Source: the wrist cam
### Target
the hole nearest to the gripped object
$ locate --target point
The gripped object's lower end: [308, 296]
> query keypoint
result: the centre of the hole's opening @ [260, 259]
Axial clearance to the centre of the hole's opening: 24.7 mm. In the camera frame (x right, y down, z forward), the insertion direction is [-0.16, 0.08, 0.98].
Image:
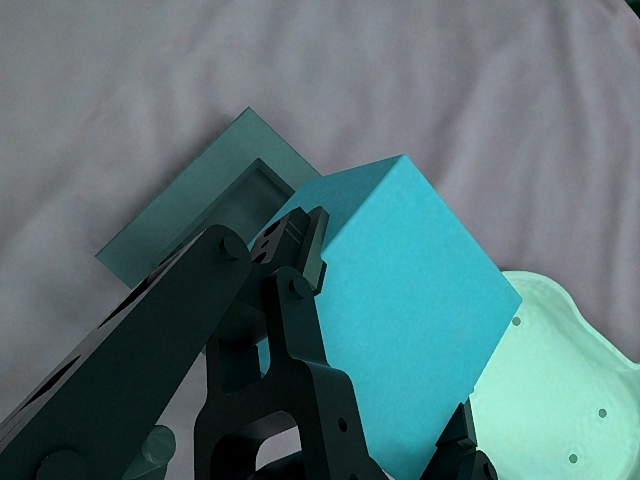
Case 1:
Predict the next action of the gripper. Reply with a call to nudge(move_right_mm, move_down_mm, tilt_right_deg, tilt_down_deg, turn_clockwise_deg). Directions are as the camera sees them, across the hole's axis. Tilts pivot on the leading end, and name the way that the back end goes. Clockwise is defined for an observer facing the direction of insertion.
nudge(-20.0, -16.5, -18, -4, 2)

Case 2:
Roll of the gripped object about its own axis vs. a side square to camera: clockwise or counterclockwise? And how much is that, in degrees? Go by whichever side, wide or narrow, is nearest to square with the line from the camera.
Clockwise, 26°

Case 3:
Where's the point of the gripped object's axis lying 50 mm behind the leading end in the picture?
[373, 314]

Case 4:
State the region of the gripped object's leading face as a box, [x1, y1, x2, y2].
[187, 178, 403, 412]

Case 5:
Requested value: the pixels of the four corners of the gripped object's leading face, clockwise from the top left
[304, 178], [403, 284], [311, 412], [187, 311]

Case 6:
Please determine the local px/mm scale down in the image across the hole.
2.1

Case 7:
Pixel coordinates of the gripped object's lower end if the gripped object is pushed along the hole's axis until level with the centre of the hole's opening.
[301, 294]

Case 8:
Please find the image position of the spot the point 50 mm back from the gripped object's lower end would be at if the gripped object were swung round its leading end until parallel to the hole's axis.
[329, 303]
